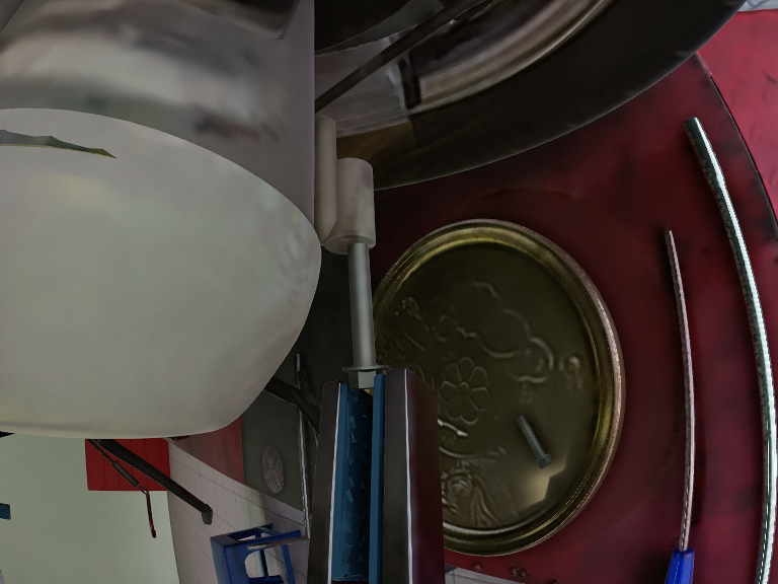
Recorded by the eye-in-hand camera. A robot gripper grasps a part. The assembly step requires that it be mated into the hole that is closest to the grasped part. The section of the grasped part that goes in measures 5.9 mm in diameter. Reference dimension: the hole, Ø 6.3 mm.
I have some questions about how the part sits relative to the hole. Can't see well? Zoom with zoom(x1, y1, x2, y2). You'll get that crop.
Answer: zoom(290, 200, 440, 350)
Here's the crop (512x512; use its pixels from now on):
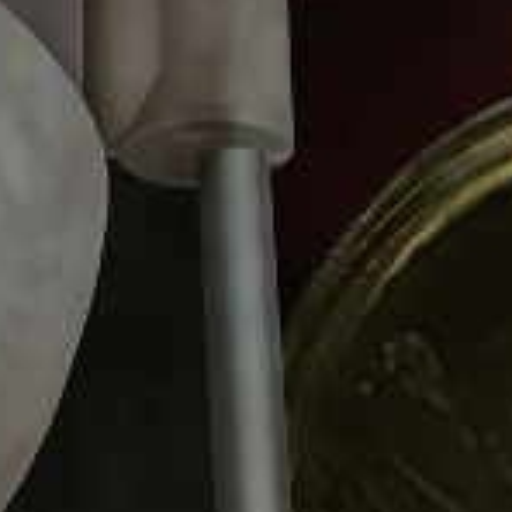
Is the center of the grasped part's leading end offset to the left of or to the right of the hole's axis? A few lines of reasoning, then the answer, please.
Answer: Leading end at (232, 153), hole at (205, 157)
Gap along the axis ≈ 0.9 mm
Pushed straight in, it lands at (232, 143)
Its miss has a component of 27.3 px right
Scale that way ≈ 11.93 px/mm
Offset = 27.3 / 11.93 = 2.3 mm
So: right
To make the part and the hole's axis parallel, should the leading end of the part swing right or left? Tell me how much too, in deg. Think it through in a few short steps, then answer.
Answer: Leading end at (232, 153)
20 mm back along its center line: (246, 392)
If it were straight, that would be at (243, 389)
The difference has a component of 2.6 px right
At about 12.68 px/mm, that's 2.6 / 12.68 = 0.2 mm
Its back end leans asin(0.2 / 20) = 1° that way, so its leading end points left
So: right, 1°
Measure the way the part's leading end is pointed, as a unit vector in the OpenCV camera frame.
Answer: [-0.07, -0.98, 0.21]
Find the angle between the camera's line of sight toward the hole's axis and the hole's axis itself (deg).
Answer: 67°
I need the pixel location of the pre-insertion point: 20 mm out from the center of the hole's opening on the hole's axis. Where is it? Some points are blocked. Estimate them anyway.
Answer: (214, 387)
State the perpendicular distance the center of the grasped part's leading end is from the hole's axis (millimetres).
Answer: 3.7 mm
